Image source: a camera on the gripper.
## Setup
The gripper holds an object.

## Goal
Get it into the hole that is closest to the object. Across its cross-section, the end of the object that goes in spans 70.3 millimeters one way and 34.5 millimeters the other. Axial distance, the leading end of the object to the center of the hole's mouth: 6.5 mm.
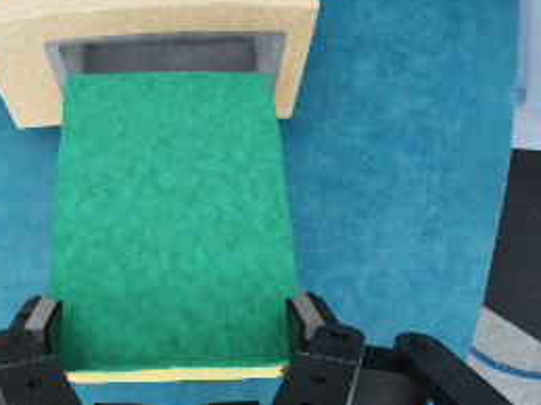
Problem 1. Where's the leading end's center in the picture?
x=167, y=98

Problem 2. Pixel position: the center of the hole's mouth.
x=167, y=72

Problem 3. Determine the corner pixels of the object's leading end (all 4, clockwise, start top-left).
x=66, y=71, x=268, y=69, x=254, y=125, x=79, y=127

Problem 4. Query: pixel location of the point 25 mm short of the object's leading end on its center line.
x=168, y=155

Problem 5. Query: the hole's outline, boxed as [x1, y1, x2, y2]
[56, 35, 273, 107]

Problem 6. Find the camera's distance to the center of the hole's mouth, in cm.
19.0 cm

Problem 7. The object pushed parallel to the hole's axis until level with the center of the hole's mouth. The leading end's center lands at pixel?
x=167, y=84

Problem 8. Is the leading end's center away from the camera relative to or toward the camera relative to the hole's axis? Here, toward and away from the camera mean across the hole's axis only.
Away

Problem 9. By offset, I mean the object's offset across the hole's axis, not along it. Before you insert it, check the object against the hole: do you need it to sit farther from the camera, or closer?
Closer

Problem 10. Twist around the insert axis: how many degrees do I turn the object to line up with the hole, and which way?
3°, counterclockwise

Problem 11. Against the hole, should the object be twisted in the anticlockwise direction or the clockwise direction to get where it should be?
anticlockwise

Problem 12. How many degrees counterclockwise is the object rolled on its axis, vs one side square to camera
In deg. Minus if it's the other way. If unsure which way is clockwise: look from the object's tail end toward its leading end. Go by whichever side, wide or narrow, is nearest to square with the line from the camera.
-1

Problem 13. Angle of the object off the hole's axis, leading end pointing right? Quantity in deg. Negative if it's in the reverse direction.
-1

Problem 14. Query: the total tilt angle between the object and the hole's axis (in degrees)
1 degree
